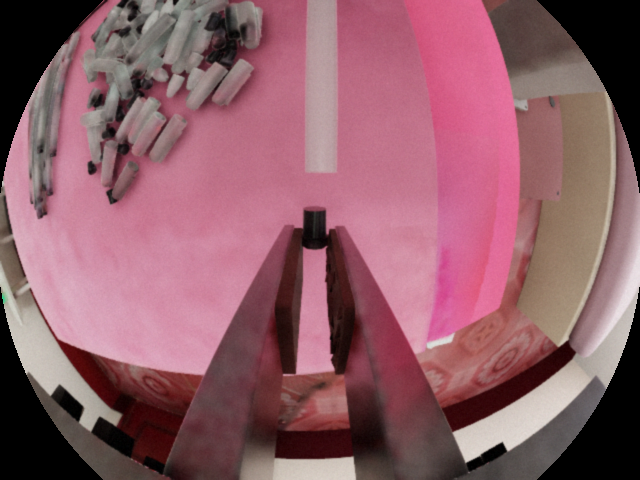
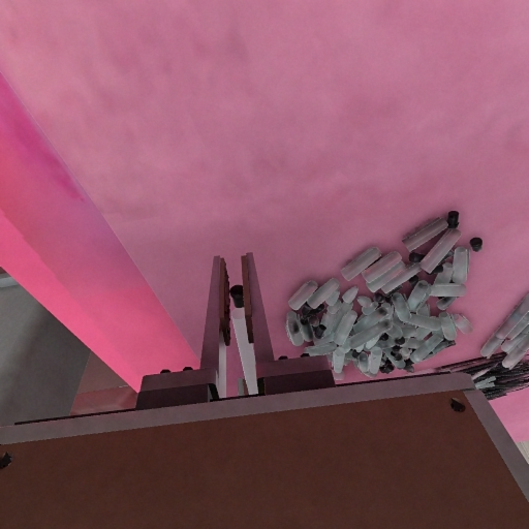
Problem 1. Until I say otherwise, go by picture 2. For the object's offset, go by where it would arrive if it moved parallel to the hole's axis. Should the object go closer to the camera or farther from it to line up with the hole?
Farther
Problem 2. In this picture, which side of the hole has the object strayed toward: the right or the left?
It has strayed toward the right.
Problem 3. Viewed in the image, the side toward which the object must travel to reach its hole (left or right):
Left
